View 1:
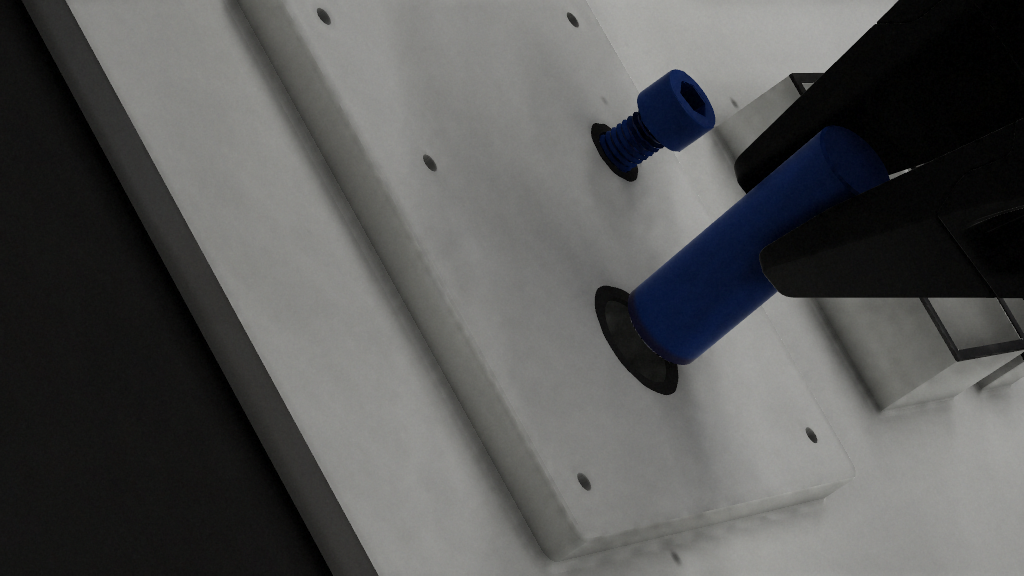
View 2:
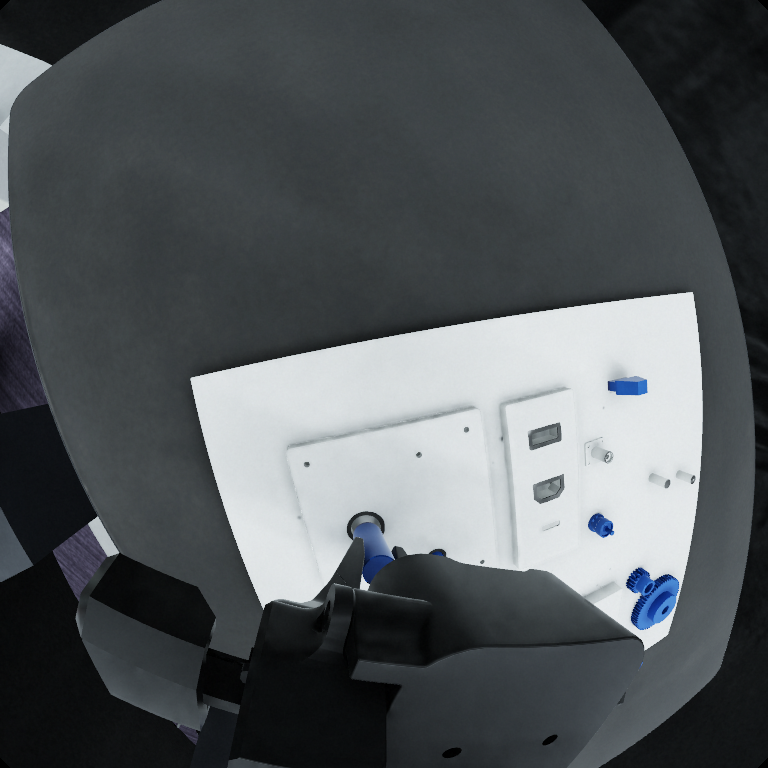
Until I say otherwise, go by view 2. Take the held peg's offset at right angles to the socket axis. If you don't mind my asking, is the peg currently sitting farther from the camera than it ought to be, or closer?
farther
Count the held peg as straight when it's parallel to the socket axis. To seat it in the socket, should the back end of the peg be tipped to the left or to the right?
left
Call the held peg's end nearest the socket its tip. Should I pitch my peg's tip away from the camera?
No.
